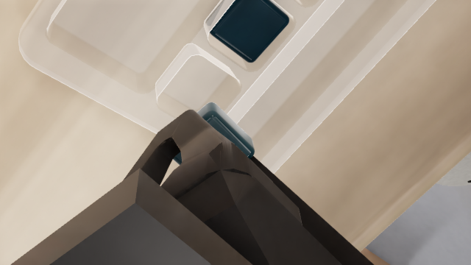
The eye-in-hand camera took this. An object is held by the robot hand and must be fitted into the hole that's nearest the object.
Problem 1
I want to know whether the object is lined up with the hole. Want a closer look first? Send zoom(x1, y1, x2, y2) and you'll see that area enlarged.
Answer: zoom(90, 0, 300, 210)
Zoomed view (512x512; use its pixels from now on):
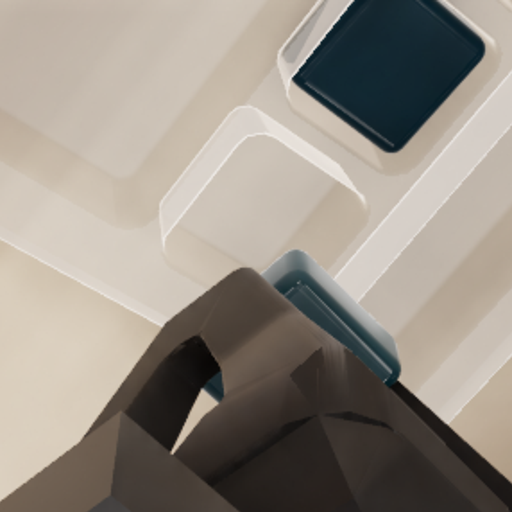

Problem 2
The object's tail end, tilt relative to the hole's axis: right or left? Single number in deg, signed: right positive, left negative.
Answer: -8

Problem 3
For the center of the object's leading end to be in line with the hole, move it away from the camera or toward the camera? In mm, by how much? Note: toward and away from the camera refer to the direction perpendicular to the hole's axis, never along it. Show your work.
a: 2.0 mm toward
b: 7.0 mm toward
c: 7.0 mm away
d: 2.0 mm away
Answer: Leading end at [292, 338], hole at [266, 231]
Gap along the axis ≈ 16.2 mm
Pushed straight in, it lands at [269, 275]
Its miss has a component of 43.0 px away from the camera
Scale that way ≈ 6.13 px/mm
Offset = 43.0 / 6.13 = 7.0 mm
=> b

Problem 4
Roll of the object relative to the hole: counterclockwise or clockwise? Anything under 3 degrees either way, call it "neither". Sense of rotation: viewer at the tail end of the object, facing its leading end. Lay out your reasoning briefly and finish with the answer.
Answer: Across its leading end, its midline runs from [236, 385] to [349, 290]
Matched to the hole, that would run from [245, 392] to [341, 283]
So it's rolled about 9° clockwise
=> Clockwise

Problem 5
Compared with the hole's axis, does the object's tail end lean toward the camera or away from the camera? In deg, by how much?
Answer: Toward, 9 degrees
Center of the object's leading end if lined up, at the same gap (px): [290, 292]
